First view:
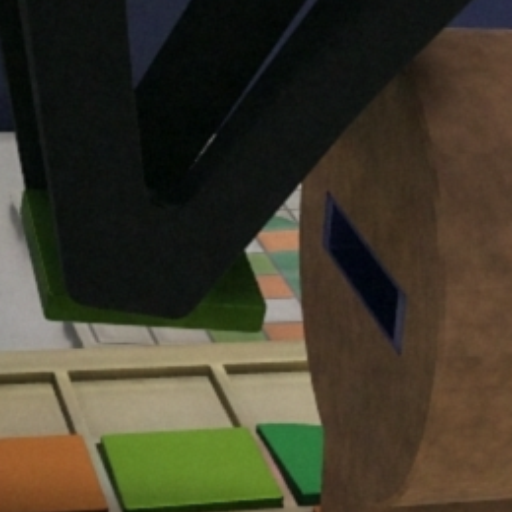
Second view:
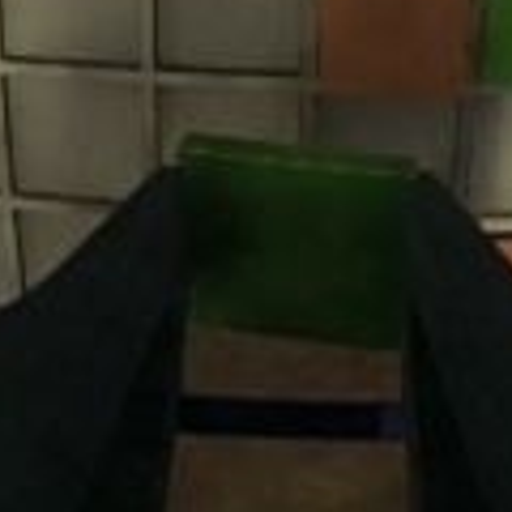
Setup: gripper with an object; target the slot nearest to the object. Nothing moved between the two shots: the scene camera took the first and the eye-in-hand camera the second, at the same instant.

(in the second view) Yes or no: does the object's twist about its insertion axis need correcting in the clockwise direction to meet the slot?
No
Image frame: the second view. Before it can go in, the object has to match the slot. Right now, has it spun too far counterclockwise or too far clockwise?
clockwise
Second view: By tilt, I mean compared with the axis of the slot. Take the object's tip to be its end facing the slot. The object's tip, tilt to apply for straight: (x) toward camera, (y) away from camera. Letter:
x
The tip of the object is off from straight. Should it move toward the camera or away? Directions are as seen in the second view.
toward
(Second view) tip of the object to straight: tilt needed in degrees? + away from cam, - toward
-6.2°
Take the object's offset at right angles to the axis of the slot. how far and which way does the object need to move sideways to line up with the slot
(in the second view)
2.9 mm left
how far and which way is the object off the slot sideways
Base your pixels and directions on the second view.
2.9 mm right
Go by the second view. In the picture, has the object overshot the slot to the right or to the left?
It has overshot to the right.
